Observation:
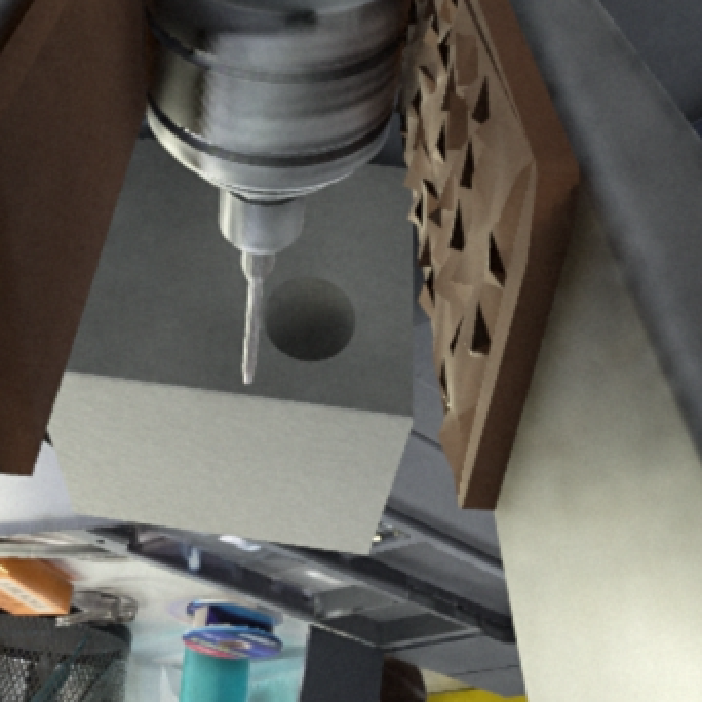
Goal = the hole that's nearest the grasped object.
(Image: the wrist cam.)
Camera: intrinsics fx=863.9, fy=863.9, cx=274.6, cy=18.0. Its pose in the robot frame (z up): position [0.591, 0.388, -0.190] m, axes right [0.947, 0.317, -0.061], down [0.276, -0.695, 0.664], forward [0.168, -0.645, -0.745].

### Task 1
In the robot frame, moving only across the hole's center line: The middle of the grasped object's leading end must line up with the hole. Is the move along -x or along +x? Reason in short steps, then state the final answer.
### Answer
Move right ≈ 7.7 mm, along [0.96, 0.28, 0.03]
Move farther from the camera ≈ 18.3 mm, along [0.03, 0.01, -1.00]
x: 7.7 × 0.96 + 18.3 × 0.03 = 7.9 mm
=> +x

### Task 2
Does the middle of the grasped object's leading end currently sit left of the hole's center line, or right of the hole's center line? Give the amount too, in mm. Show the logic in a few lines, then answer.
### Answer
Leading end at (248, 382), hole at (309, 317)
Gap along the axis ≈ 14.9 mm
Pushed straight in, it lands at (246, 431)
Its miss has a component of 52.6 px left
Scale that way ≈ 6.8 px/mm
Offset = 52.6 / 6.8 = 7.7 mm
=> 7.7 mm left

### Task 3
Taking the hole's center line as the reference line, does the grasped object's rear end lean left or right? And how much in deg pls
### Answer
1 deg right

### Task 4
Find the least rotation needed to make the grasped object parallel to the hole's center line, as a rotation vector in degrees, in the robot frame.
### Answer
[11, 3, 1]

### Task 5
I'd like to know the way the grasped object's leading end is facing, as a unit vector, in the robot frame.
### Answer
[0.26, -0.94, 0.20]

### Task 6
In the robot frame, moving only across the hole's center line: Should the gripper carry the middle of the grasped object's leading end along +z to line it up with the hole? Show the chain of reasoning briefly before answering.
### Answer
Move right ≈ 7.7 mm, along [0.96, 0.28, 0.03]
Move farther from the camera ≈ 18.3 mm, along [0.03, 0.01, -1.00]
z: 7.7 × 0.03 + 18.3 × -1.0 = -18.1 mm
=> No

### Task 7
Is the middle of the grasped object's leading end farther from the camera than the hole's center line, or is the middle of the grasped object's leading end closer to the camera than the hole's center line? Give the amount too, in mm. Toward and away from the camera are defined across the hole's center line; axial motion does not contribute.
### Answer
18.3 mm closer

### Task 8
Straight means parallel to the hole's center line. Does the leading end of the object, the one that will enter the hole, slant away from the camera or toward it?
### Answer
toward

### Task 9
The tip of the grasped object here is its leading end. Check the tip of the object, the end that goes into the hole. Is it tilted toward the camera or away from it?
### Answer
Toward the camera
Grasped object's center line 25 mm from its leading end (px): (259, 238)
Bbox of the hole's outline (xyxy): [263, 276, 355, 361]
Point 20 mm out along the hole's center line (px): (318, 243)
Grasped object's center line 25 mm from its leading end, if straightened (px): (252, 275)
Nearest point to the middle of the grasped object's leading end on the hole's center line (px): (316, 263)
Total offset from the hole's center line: 19.8 mm
